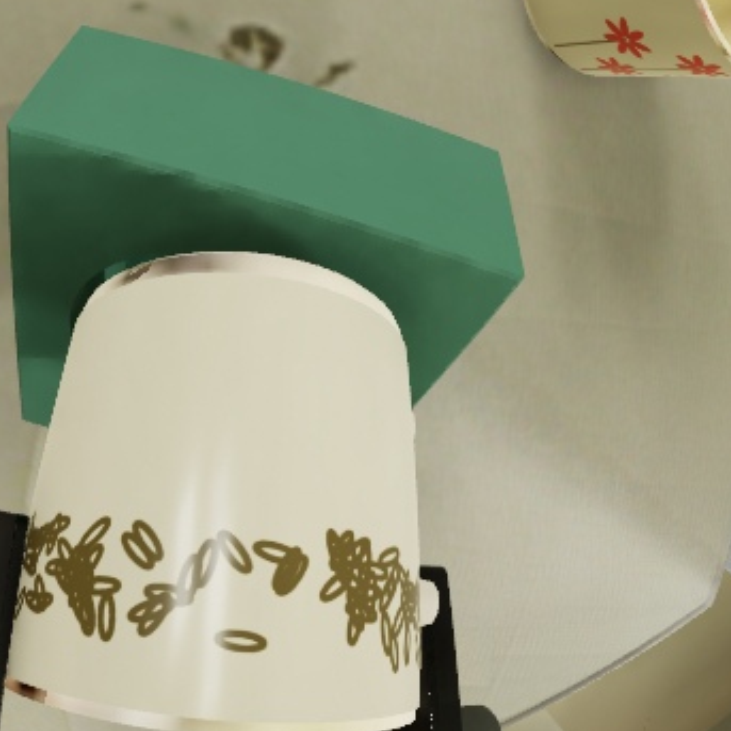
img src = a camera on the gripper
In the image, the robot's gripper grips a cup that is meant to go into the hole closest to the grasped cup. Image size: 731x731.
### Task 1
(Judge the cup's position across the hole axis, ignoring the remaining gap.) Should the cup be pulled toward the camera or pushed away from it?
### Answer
pushed
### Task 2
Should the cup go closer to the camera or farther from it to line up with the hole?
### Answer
Farther
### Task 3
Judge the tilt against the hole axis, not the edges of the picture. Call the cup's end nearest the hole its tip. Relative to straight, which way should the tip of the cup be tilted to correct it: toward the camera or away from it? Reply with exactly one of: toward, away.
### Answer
away
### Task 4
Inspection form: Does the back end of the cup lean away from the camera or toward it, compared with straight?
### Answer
The back end leans 10.5° away from the camera.
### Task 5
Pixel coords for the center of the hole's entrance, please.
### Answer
(214,360)
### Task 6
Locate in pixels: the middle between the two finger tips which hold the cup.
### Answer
(220,527)
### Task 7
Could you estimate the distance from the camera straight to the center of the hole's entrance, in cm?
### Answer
14.5 cm
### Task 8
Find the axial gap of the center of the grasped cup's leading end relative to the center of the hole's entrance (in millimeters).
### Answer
6.1
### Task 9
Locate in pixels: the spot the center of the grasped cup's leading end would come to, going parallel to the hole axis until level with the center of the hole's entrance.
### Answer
(246,307)
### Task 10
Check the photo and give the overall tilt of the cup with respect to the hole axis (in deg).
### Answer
12.5
